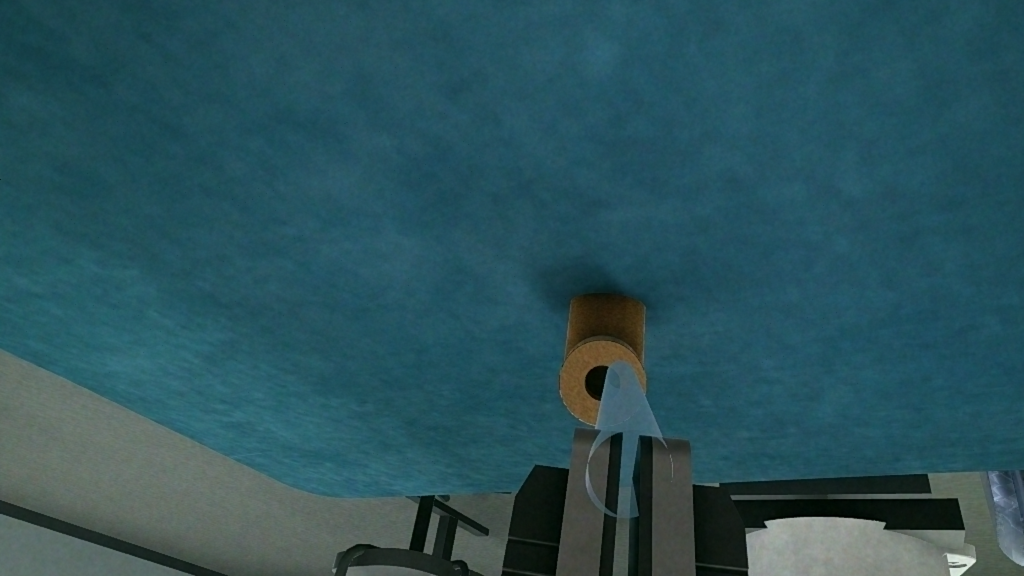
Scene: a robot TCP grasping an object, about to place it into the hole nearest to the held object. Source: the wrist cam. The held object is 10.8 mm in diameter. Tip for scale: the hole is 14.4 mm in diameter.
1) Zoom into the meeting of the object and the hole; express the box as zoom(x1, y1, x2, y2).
zoom(560, 330, 670, 440)
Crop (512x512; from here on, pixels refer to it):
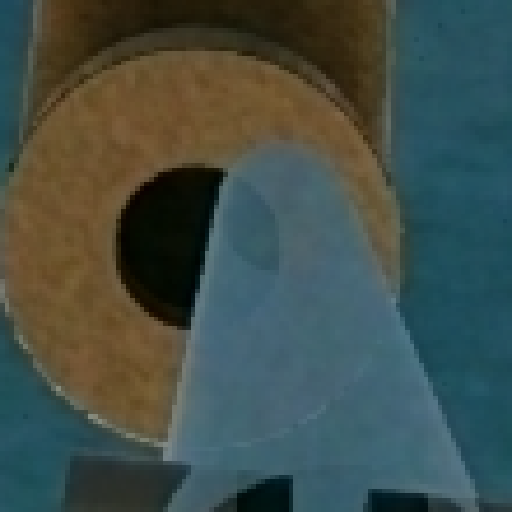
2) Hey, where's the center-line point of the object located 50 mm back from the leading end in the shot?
(288, 258)
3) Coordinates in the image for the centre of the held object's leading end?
(283, 208)
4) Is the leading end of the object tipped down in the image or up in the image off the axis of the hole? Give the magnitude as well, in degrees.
down, 3.0°
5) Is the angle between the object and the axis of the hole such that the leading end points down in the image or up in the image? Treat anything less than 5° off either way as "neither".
neither
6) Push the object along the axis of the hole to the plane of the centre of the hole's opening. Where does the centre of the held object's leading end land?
(280, 195)
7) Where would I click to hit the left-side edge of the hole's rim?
(113, 246)
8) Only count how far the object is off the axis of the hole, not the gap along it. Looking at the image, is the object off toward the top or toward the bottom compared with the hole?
It's off toward the top of the image.
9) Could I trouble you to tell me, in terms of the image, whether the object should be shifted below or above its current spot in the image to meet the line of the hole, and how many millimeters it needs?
Below, 4.7 mm
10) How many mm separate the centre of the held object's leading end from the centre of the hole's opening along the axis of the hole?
Hard to tell from nearly end-on: probably 0 to 26 mm. A side view would settle it.
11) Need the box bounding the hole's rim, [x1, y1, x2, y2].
[114, 165, 280, 330]
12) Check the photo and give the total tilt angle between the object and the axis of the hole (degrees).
3.1°
